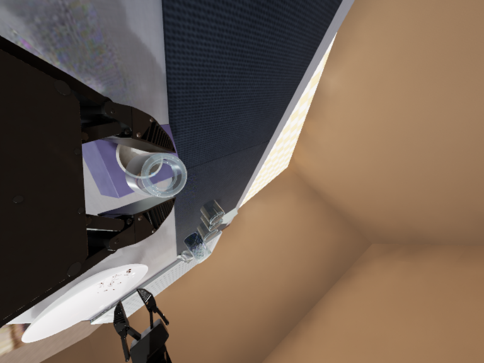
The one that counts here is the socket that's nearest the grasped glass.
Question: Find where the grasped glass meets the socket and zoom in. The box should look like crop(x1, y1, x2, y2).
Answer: crop(100, 120, 230, 250)
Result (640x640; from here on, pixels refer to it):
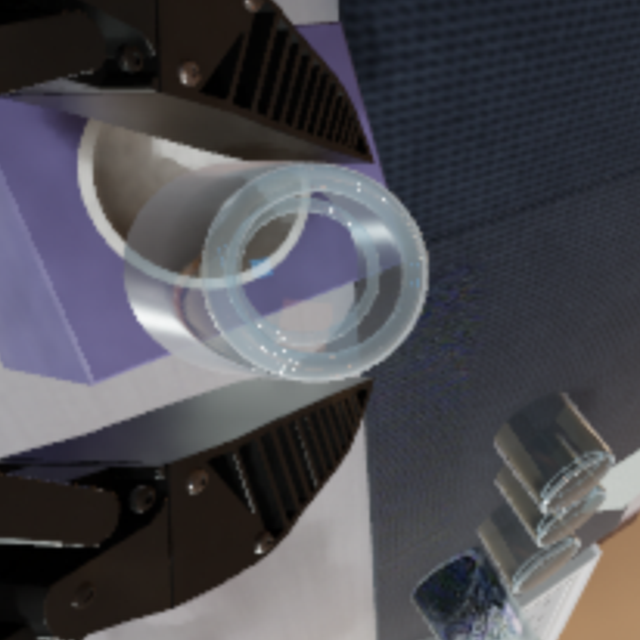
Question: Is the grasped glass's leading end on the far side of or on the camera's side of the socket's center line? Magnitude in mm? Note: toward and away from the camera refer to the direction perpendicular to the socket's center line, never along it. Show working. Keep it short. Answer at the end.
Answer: Leading end at (252, 268), socket at (208, 180)
Gap along the axis ≈ 28.3 mm
Pushed straight in, it lands at (187, 266)
Its miss has a component of 28.3 px towards the camera
Scale that way ≈ 4.13 px/mm
Offset = 28.3 / 4.13 = 6.9 mm
Final answer: camera's side, 6.9 mm
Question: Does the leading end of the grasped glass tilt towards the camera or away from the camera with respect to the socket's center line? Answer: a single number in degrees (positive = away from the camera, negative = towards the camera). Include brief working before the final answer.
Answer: If it were straight, the grasped glass would be seen about 30° from end-on
It's seen about 18° from end-on
Its tail end leans 30 - 18 = 12° towards the camera, so its leading end points away from the camera
Final answer: 12
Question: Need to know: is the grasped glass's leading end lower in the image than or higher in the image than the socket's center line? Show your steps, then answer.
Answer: Leading end at (252, 268), socket at (208, 180)
Gap along the axis ≈ 28.3 mm
Pushed straight in, it lands at (187, 266)
Its miss has a component of 86.0 px down in the image
Scale that way ≈ 3.93 px/mm
Offset = 86.0 / 3.93 = 21.9 mm
Final answer: lower
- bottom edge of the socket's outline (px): (216, 278)
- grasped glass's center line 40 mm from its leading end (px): (323, 273)
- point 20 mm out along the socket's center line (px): (253, 177)
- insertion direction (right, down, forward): [-0.87, -0.04, 0.49]
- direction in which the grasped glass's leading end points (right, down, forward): [-0.74, -0.05, 0.67]
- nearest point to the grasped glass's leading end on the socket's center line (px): (273, 176)
